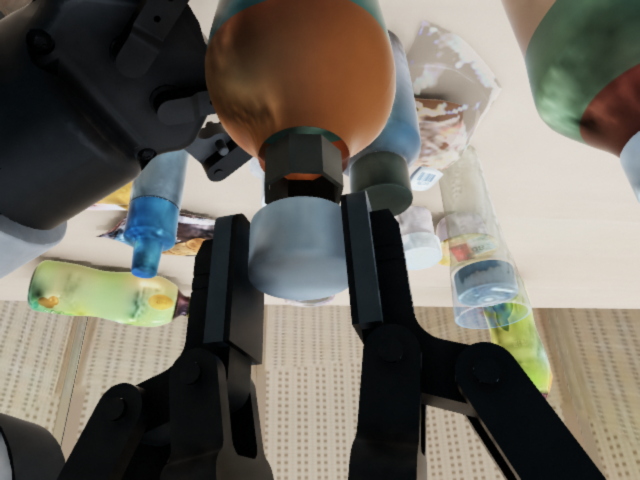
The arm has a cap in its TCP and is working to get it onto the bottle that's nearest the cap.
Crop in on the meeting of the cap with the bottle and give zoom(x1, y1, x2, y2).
zoom(190, 140, 380, 330)
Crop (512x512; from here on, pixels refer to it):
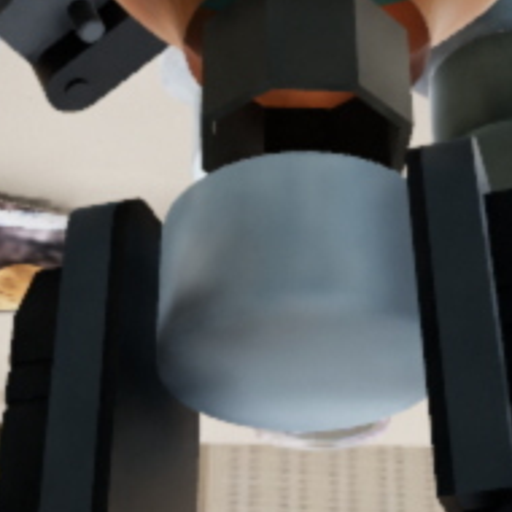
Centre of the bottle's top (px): [305, 148]
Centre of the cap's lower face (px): [302, 230]
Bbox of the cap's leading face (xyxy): [162, 147, 441, 299]
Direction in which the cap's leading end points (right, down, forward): [-0.04, -0.85, 0.52]
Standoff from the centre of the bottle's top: 9.0 mm
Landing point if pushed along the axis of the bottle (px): [300, 161]
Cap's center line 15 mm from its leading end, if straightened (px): [304, 356]
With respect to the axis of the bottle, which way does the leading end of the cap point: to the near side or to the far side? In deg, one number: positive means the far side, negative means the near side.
0
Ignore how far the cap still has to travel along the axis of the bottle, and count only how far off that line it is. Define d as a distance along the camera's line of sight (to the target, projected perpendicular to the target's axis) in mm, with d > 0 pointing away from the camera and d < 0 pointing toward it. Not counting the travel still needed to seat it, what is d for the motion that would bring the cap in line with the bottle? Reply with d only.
-2.3
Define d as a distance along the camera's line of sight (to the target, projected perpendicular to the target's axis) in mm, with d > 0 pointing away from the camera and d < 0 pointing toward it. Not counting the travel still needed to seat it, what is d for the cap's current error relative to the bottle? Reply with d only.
2.3
